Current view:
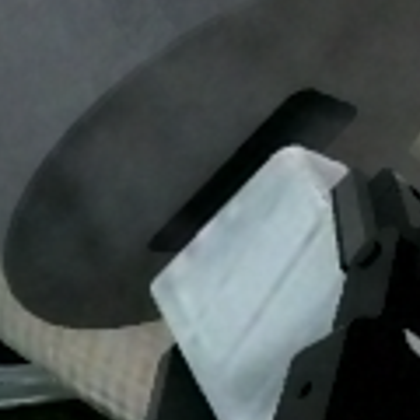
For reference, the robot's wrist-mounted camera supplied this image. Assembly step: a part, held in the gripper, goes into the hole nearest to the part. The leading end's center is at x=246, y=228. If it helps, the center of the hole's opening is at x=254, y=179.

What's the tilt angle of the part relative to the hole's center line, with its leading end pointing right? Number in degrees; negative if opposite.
2
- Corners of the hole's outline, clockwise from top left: x=299, y=83, x=364, y=109, x=218, y=254, x=139, y=251

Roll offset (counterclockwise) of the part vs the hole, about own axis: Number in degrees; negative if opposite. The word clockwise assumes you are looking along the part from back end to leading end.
-1

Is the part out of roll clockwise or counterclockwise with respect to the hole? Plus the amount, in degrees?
1 degree clockwise
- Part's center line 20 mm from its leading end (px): x=287, y=292
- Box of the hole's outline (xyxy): [139, 83, 364, 254]

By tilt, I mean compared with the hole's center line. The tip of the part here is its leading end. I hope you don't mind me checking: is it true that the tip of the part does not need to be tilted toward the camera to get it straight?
No

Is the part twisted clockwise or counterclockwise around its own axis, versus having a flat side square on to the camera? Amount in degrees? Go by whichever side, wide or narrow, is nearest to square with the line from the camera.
26 degrees counterclockwise

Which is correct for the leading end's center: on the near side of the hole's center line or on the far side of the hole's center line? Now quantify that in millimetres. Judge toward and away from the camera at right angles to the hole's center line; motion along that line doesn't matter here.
0 mm
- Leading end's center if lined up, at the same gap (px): x=275, y=208
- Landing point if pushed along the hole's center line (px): x=226, y=199
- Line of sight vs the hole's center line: 65 degrees
